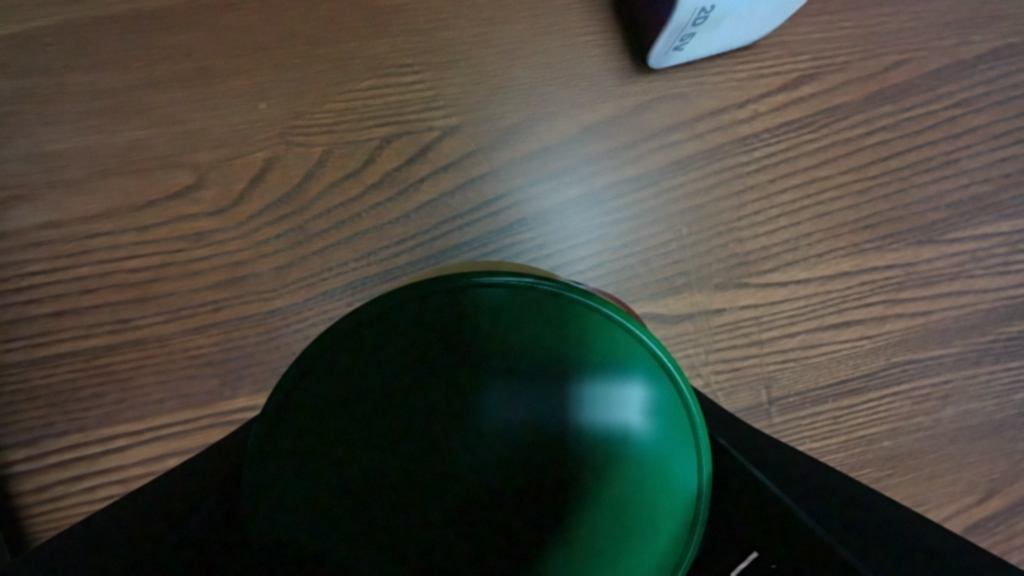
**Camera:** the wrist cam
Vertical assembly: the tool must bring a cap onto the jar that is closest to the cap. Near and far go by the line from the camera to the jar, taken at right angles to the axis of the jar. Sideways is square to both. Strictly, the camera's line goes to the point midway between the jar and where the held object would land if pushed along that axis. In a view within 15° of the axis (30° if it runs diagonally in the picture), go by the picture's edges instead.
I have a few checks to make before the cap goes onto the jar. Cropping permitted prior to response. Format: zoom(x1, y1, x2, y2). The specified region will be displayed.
zoom(160, 16, 720, 576)
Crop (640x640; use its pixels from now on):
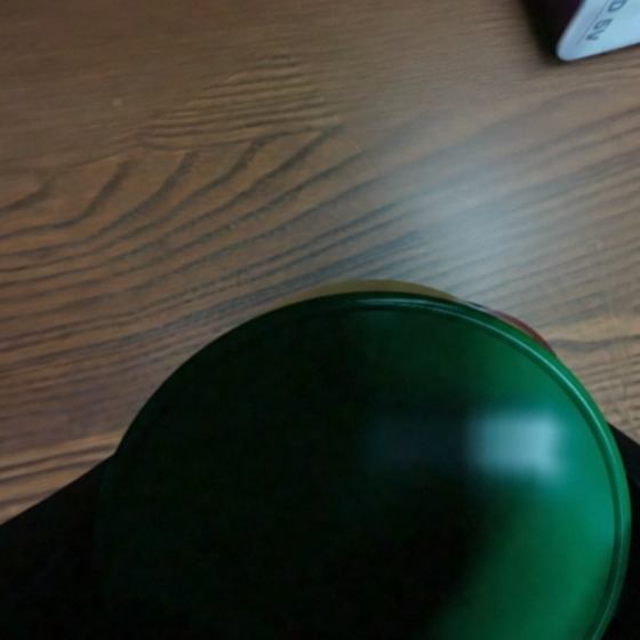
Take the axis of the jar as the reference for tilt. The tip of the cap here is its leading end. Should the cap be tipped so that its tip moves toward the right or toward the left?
Its tip should move toward the left.
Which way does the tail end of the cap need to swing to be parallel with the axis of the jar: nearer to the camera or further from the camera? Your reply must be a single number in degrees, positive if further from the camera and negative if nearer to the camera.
-8
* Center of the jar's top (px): (469, 416)
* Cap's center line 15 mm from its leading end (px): (377, 528)
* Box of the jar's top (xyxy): [359, 307, 573, 528]
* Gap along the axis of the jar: 32 mm
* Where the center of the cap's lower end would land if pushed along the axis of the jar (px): (372, 421)
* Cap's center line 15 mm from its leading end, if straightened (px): (378, 510)
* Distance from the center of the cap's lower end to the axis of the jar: 26 mm
